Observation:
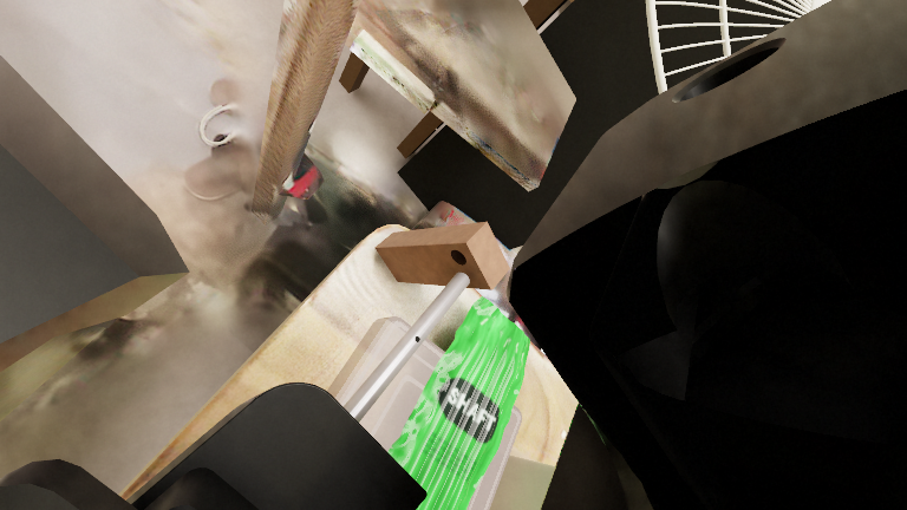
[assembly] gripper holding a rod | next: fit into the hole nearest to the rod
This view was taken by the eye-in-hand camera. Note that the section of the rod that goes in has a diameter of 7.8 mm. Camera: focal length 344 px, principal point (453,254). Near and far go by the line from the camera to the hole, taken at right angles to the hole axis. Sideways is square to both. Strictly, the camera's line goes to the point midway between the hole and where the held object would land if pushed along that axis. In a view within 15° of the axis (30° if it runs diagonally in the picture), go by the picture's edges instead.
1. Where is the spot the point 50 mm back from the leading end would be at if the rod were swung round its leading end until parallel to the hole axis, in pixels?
(391,356)
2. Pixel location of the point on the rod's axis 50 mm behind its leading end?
(397,357)
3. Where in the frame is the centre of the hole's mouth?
(458,257)
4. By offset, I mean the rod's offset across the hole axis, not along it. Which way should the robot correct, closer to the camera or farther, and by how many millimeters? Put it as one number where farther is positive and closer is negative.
-2 mm
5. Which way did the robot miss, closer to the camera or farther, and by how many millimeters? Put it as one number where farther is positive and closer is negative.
+2 mm
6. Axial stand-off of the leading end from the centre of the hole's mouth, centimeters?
0.4 cm
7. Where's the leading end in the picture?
(463,277)
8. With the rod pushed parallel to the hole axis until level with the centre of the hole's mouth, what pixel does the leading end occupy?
(469,271)
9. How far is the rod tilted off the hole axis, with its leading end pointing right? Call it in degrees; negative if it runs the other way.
-2.1
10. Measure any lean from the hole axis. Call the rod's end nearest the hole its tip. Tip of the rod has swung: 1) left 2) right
1
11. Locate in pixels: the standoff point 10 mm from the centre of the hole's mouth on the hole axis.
(445,270)
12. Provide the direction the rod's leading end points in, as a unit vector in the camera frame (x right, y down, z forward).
[0.53, -0.58, 0.61]
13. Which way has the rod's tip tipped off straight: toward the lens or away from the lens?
Away from the lens, by 5.0°.
